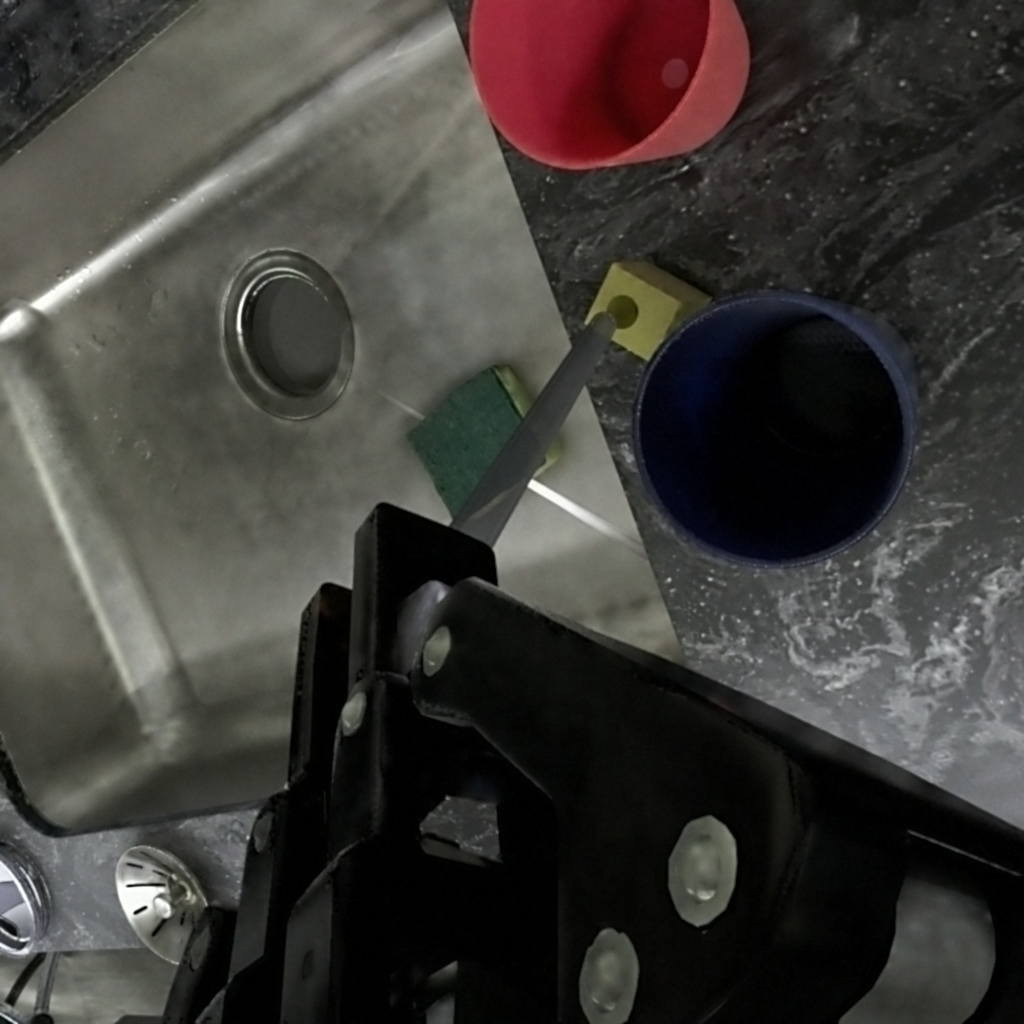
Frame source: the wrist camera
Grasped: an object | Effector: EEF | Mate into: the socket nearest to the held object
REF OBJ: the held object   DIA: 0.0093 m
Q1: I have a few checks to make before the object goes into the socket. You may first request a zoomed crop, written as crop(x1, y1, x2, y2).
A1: crop(520, 270, 670, 420)
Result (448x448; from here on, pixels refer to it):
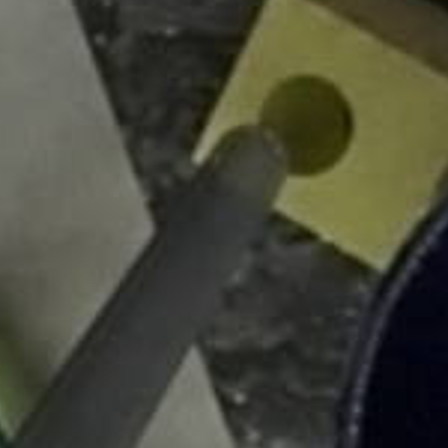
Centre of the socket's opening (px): (305, 125)
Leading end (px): (250, 163)
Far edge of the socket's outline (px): (258, 133)
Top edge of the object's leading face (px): (243, 124)
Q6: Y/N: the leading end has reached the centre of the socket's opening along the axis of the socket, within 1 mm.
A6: No
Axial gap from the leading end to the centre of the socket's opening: 10.3 mm
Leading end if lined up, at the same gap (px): (273, 130)
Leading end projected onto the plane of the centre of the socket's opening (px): (282, 157)
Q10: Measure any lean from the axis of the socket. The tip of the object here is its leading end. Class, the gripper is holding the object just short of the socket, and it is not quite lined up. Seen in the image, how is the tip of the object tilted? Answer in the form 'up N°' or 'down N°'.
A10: up 11°
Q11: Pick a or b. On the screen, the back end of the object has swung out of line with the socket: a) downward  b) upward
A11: a
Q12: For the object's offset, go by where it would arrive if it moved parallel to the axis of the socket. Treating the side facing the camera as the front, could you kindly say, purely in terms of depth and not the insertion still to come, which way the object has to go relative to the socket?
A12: Toward the front
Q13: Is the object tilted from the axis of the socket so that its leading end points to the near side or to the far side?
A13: Far side
